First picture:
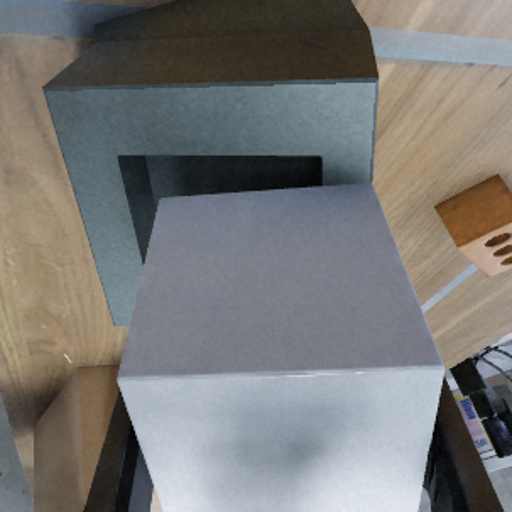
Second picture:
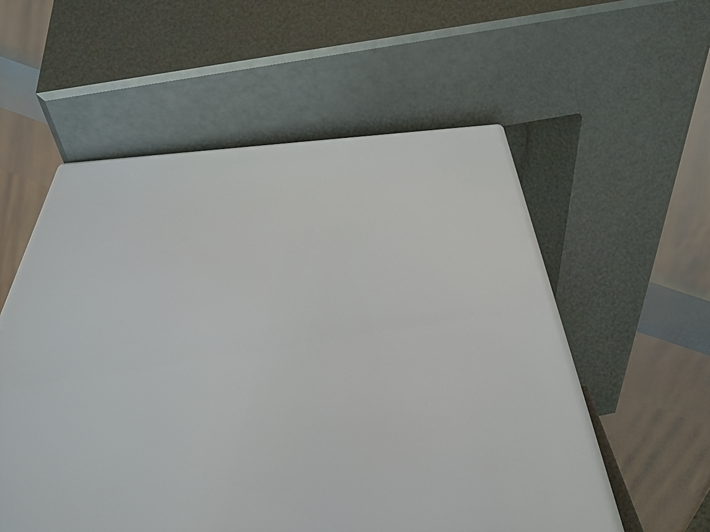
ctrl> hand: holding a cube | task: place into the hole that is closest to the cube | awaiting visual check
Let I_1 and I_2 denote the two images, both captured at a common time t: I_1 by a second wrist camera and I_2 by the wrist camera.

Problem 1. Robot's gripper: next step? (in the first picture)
Swing the cube's rear end 8° left, pivoting on its leading end. Shift the cube 17.3 mm left and 4.2 mm to the near side. Then push it straight in.
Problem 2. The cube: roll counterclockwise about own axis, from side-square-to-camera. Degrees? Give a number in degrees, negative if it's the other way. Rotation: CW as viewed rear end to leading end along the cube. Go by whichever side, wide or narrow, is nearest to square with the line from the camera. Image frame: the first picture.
1
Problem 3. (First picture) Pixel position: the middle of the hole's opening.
(224, 237)
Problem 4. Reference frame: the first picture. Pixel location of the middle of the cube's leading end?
(270, 268)
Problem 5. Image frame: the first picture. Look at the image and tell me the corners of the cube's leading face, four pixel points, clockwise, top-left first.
(159, 196), (372, 181), (364, 329), (189, 337)
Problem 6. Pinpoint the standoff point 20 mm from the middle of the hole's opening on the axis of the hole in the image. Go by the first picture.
(213, 277)
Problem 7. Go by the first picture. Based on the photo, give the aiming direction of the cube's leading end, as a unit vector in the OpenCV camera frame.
[0.05, -0.54, 0.84]
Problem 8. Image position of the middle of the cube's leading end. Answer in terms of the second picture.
(306, 297)
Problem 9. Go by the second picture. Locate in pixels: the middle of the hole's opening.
(391, 290)
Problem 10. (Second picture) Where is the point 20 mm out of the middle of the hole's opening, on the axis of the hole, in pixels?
(416, 373)
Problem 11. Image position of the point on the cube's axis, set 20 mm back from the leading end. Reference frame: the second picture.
(305, 389)
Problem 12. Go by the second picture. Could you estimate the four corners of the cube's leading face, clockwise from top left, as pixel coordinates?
(57, 161), (503, 121), (489, 397), (166, 423)
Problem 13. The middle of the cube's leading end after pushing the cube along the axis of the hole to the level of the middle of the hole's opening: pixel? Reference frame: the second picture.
(302, 275)
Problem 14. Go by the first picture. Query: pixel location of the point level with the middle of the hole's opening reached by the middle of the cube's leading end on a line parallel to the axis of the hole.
(271, 257)
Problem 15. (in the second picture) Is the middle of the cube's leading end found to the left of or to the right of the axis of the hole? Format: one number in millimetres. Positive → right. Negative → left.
-15.1
